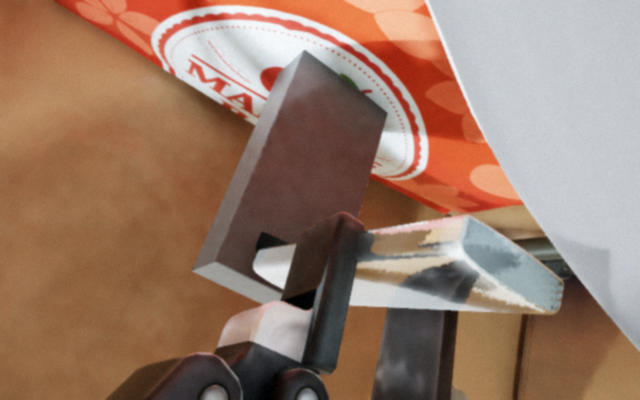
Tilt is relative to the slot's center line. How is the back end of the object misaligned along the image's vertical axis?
Tilted down
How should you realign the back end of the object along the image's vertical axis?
Tilt it up
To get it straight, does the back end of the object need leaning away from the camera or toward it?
Away from the camera
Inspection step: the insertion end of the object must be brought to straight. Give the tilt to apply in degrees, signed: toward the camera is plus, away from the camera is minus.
3.5°
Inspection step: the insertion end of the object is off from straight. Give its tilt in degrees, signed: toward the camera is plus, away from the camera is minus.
-3.5°
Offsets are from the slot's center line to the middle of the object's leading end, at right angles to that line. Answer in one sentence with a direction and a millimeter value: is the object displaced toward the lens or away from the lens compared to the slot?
It is displaced 10.9 mm toward the lens.
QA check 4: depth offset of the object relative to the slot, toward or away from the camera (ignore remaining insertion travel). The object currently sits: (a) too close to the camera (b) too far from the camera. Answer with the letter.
a
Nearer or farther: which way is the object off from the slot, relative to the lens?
Nearer
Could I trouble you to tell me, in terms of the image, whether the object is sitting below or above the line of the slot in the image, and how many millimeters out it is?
Below, 6.3 mm
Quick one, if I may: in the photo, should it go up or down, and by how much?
Up, 6.3 mm
